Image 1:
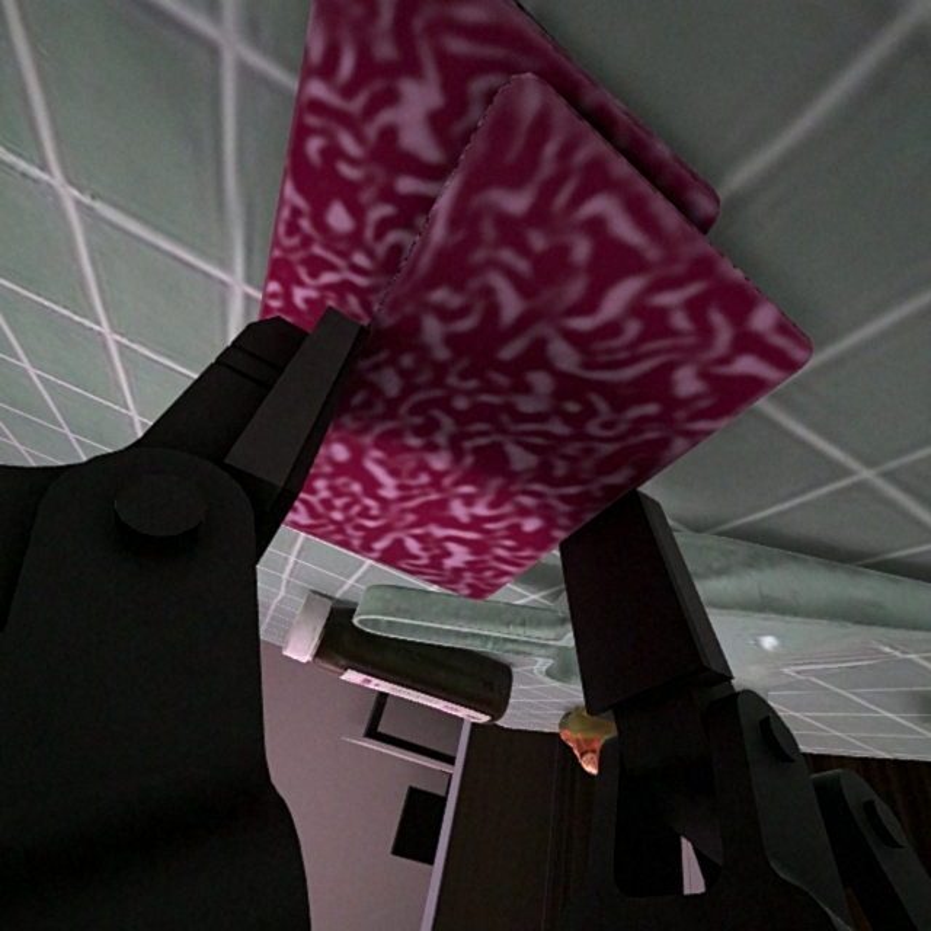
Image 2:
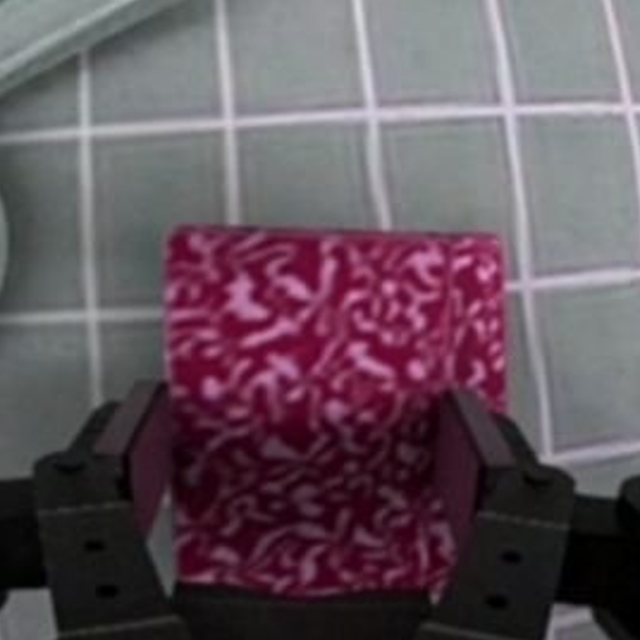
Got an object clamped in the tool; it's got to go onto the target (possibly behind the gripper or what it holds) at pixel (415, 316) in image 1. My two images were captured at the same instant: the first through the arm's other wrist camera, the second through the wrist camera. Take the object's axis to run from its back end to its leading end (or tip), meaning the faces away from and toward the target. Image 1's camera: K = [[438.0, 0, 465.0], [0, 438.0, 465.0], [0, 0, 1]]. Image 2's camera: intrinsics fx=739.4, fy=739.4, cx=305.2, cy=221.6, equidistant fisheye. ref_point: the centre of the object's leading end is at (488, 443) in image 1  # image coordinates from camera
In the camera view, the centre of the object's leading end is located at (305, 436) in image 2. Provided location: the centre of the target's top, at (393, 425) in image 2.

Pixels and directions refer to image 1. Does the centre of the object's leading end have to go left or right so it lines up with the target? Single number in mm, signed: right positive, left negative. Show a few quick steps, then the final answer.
Leading end at (488, 443), target at (415, 316)
Gap along the axis ≈ 17.9 mm
Pushed straight on, it lands at (506, 379)
Its miss has a component of 107.9 px right
Scale that way ≈ 5.0 px/mm
Offset = 107.9 / 5.0 = 21.6 mm
So: -21.6
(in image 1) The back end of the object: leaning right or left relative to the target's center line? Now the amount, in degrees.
8 degrees right
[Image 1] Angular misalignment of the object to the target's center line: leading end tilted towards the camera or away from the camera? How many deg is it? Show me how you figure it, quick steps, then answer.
Leading end at (488, 443)
10 mm back along its center line: (488, 481)
If it were straight, that would be at (475, 487)
The difference has a component of 8.5 px towards the camera
At about 3.33 px/mm, that's 8.5 / 3.33 = 2.6 mm
Its back end leans asin(2.6 / 10) = 15° that way, so its leading end points away from the camera
So: 15 degrees away
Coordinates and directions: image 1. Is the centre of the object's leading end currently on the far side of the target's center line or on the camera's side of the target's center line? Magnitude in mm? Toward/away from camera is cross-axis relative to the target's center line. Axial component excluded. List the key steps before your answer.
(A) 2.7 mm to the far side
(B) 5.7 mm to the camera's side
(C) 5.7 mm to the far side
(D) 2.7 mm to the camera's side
Image 1: leading end at (488, 443), target at (415, 316)
Image 2: leading end at (305, 436), target at (393, 425)
Let g be the gap along the axis, d the offset away from image 1's camera, and s the offset to the right in image 1
s ≈ 21.6 mm
In image 1 it looks 12.7 mm out along the axis: 0.65 g + 0.75 d - 0.14 s = 12.7
In image 2 it looks -13.9 mm out along the axis: 0.23 g - 0.73 d - 0.64 s = -13.9
Solving: g = 17.7 mm, d = 5.7 mm
So: C
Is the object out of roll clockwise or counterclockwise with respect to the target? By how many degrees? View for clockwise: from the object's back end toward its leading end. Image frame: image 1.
1 degree clockwise
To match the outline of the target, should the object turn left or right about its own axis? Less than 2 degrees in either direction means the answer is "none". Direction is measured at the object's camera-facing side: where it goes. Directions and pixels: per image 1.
none
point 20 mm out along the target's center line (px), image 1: (378, 386)
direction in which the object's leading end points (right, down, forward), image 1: [0.04, -0.67, 0.74]
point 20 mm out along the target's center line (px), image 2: (411, 436)
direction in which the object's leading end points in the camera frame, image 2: [0.01, -0.14, 0.99]
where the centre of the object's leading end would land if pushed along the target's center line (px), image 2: (299, 425)
